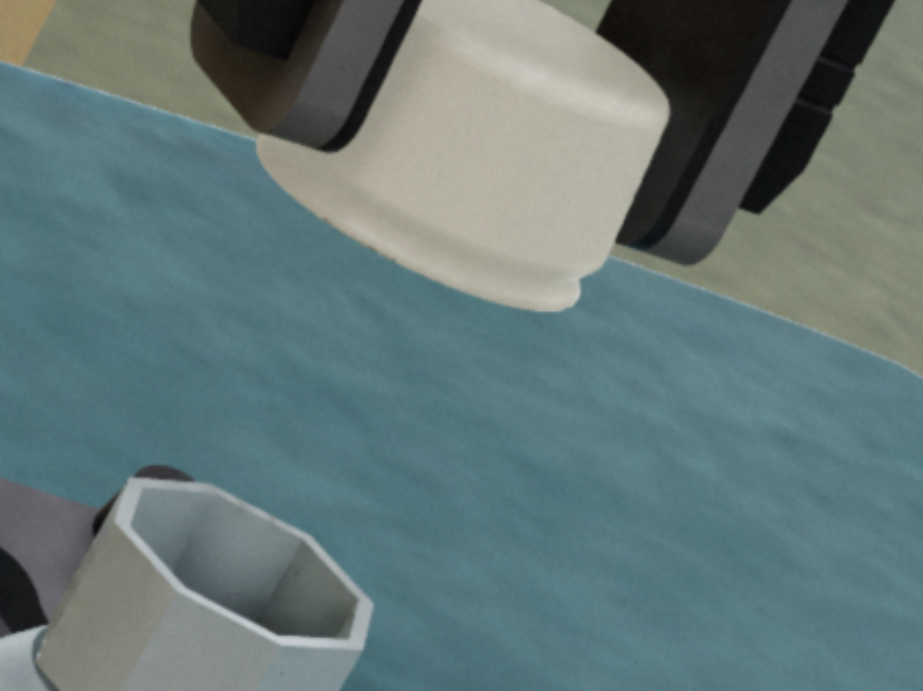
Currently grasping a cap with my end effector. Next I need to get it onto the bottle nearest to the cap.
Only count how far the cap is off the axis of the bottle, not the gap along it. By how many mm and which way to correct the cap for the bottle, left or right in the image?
2 mm right
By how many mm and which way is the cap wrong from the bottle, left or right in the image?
2 mm left
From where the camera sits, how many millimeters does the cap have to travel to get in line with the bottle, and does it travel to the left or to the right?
2 mm, to the right
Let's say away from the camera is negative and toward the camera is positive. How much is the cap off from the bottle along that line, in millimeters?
-2 mm
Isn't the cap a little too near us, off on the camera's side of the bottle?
No
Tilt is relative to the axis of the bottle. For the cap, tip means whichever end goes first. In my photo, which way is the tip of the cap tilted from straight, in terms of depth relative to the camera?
Toward the camera
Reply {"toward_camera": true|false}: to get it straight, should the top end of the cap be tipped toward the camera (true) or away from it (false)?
{"toward_camera": true}
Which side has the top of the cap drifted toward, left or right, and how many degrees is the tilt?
Left, 3°
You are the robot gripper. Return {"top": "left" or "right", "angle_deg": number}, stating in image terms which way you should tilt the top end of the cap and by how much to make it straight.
{"top": "right", "angle_deg": 3}
